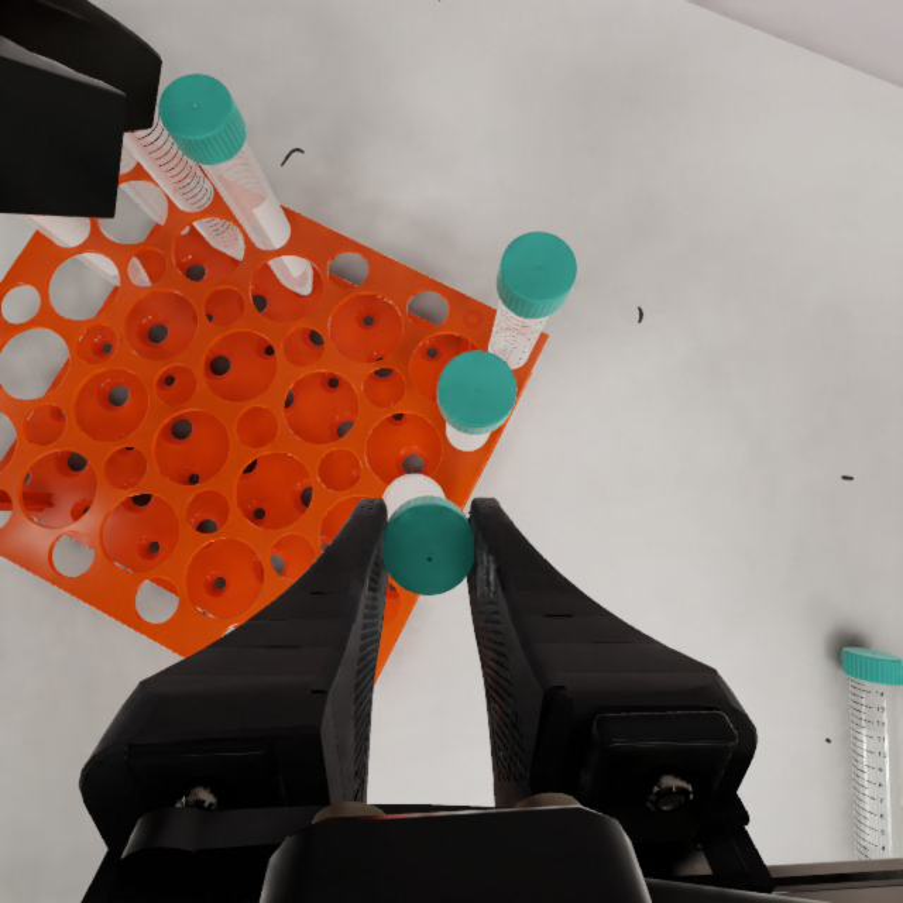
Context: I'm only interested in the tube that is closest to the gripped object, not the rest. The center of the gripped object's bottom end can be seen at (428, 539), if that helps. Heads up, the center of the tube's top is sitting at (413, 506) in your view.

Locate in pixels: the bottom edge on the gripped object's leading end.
(427, 582)

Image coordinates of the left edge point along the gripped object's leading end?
(383, 539)

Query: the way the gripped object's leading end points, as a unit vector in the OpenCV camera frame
[-0.07, -0.06, 1.00]

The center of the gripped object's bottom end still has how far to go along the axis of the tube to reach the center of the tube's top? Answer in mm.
Hard to tell from nearly end-on: about 0 to 8 mm. A look from the side would settle it.

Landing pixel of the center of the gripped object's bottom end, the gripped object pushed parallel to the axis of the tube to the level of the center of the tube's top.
(429, 538)

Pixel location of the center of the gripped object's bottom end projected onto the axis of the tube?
(412, 505)

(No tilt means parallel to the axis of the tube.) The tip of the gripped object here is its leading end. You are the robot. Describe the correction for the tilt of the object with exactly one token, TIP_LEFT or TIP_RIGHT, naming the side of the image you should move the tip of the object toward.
TIP_RIGHT

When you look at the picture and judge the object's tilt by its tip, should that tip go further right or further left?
The tip should go further right.

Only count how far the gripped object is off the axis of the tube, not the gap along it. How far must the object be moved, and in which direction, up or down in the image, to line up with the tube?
8 mm up

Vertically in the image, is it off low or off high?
Low

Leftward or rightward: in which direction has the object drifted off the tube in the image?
Rightward

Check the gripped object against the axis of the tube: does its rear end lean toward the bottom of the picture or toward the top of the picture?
Down

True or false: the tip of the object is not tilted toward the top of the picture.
False
